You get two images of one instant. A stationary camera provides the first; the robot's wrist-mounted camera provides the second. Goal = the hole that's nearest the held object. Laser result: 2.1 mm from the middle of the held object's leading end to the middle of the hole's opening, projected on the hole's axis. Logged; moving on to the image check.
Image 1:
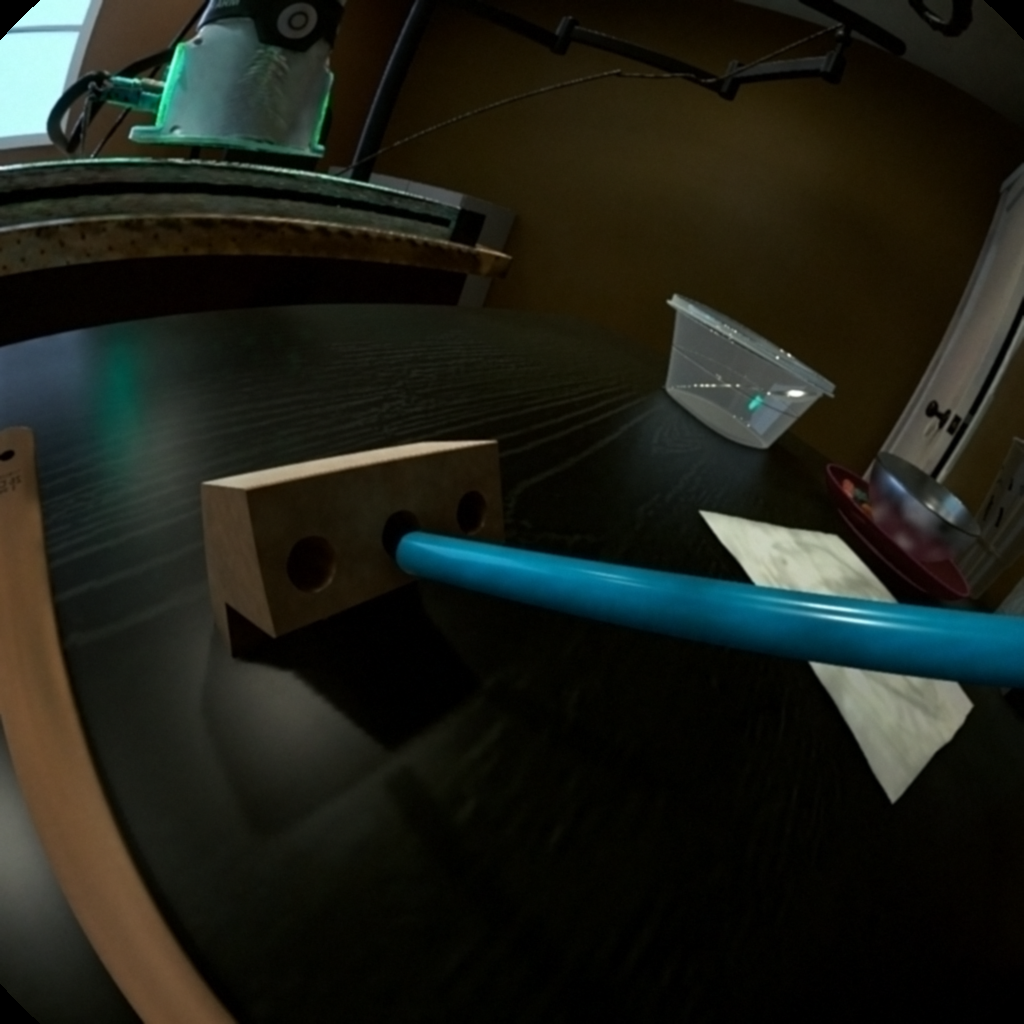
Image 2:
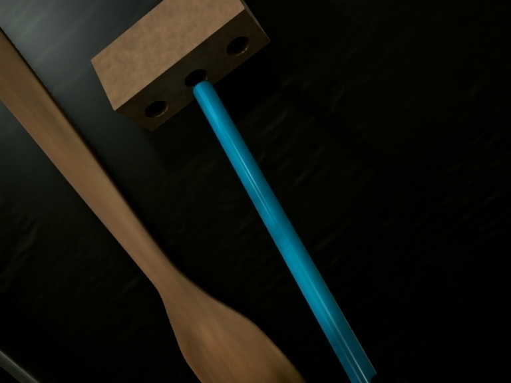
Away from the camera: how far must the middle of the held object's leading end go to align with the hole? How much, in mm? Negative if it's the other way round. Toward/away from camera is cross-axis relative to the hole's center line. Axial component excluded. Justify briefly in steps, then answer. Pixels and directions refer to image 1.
Image 1: leading end at [409, 551], hole at [402, 535]
Image 2: leading end at [201, 86], hole at [196, 78]
Let g be the gap along the axis, d the offset away from image 1's camera, and s the offset downward in image 1
s ≈ 2.6 mm
In image 1 it looks 1.7 mm out along the axis: 0.64 g + 0.77 d - 0.02 s = 1.7
In image 2 it looks 0.0 mm across the axis (right is positive): 0.98 d - 0.19 s = 0.0
Solving: g = 2.1 mm, d = 0.5 mm
=> -0.5
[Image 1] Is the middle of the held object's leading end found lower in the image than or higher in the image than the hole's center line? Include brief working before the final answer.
Leading end at [409, 551], hole at [402, 535]
Gap along the axis ≈ 2.1 mm
Pushed straight in, it lands at [402, 550]
Its miss has a component of 14.7 px down in the image
Scale that way ≈ 5.64 px/mm
Offset = 14.7 / 5.64 = 2.6 mm
=> lower
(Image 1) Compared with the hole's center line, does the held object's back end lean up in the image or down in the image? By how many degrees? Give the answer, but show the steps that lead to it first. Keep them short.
Leading end at [409, 551]
50 mm back along its center line: [698, 609]
If it were straight, that would be at [699, 607]
The difference has a component of 1.7 px down in the image
At about 8.68 px/mm, that's 1.7 / 8.68 = 0.2 mm
Its back end leans asin(0.2 / 50) = 0° that way
=> 0°
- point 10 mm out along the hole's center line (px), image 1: [441, 542]
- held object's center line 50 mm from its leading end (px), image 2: [264, 200]
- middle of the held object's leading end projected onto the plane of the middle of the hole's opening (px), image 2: [198, 82]
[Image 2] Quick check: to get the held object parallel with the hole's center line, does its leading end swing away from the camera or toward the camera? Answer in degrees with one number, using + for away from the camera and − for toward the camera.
0
